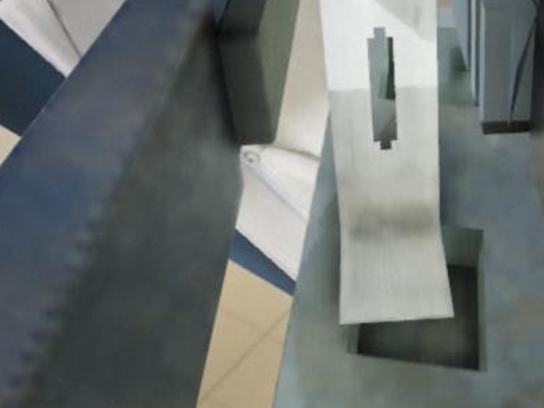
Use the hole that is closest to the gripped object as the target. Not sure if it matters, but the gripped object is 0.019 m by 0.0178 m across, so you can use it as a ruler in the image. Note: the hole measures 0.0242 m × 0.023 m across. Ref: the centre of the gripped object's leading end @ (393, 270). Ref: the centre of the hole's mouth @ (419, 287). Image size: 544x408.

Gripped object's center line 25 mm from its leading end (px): (387, 162)
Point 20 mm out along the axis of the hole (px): (420, 241)
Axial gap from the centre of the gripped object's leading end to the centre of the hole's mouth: 7 mm
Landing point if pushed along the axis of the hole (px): (394, 286)
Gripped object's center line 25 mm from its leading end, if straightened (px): (390, 206)
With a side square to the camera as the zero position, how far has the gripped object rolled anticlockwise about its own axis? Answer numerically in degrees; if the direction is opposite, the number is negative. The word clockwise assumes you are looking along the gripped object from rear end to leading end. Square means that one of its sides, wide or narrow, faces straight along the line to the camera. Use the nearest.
+1
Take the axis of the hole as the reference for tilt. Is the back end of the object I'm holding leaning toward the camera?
No.
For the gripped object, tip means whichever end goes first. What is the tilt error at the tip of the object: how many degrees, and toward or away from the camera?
18° toward the camera
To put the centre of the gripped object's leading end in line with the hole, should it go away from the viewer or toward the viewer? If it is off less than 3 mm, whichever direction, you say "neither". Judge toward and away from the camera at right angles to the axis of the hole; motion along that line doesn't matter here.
neither
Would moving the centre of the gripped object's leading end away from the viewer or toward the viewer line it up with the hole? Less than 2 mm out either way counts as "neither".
neither
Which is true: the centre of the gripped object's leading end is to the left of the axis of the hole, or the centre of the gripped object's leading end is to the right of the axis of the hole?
Left
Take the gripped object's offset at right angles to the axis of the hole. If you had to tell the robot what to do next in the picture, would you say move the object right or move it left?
I'd say move it right.
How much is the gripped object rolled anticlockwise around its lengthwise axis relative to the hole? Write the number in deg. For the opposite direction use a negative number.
+9
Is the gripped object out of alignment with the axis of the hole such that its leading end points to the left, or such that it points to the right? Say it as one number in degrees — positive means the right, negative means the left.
+1
